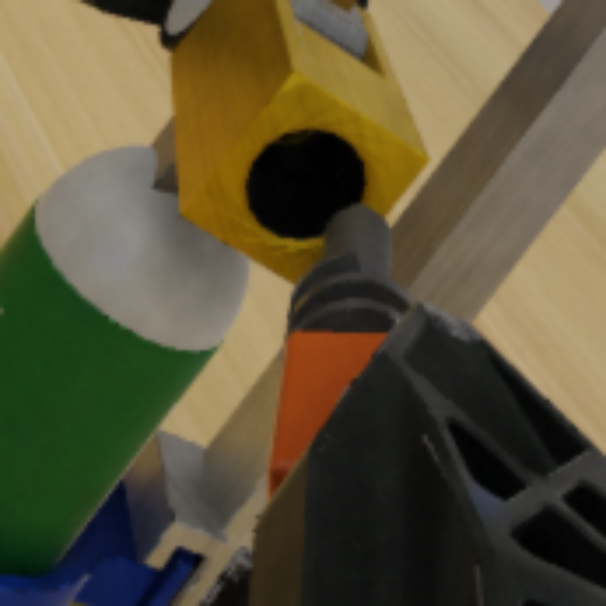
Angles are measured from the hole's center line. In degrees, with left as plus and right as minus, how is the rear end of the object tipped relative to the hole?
+11°
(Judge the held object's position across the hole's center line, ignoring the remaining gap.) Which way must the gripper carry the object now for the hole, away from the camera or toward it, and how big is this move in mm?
Toward the camera, 2 mm.
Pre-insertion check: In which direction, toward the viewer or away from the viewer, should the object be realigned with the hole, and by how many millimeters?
Toward the viewer, 2 mm
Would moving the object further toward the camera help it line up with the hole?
Yes
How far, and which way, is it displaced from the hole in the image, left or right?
5 mm right
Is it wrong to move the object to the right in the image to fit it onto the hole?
Yes
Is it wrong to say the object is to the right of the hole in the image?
No
